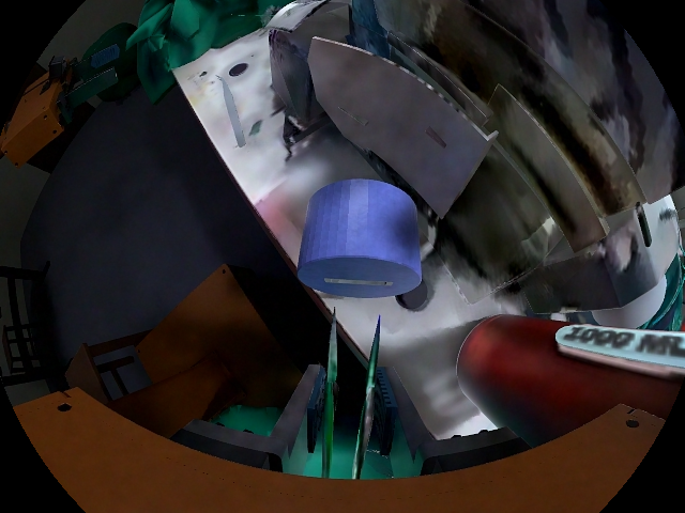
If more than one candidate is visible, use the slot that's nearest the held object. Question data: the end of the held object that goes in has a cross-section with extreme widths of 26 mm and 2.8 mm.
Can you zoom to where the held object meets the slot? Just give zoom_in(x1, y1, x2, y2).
zoom_in(250, 260, 490, 500)
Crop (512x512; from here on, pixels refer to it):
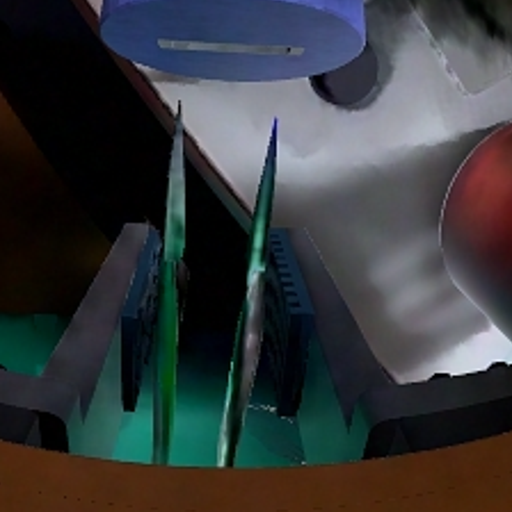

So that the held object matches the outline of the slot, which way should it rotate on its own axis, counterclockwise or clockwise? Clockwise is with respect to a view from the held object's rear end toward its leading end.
counterclockwise

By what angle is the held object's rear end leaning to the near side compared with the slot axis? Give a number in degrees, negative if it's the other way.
-1

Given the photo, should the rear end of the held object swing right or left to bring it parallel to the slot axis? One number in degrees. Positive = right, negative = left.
1

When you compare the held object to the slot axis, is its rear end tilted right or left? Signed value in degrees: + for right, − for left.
-1

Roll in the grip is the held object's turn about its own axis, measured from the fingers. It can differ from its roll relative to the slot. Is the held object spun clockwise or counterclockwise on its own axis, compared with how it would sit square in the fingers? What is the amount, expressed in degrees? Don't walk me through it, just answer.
11° clockwise

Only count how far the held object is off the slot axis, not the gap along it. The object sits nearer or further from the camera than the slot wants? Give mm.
Further, 7.8 mm.

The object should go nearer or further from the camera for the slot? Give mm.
Nearer, 7.8 mm.
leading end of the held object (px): x=229, y=106
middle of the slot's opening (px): x=231, y=48
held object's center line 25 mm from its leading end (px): x=220, y=206
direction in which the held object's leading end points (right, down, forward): [0.09, -0.91, 0.40]
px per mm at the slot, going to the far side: 1.3
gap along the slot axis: 12.6 mm
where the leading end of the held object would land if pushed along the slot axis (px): x=231, y=57
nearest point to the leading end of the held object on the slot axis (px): x=228, y=99
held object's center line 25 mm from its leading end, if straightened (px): x=222, y=206
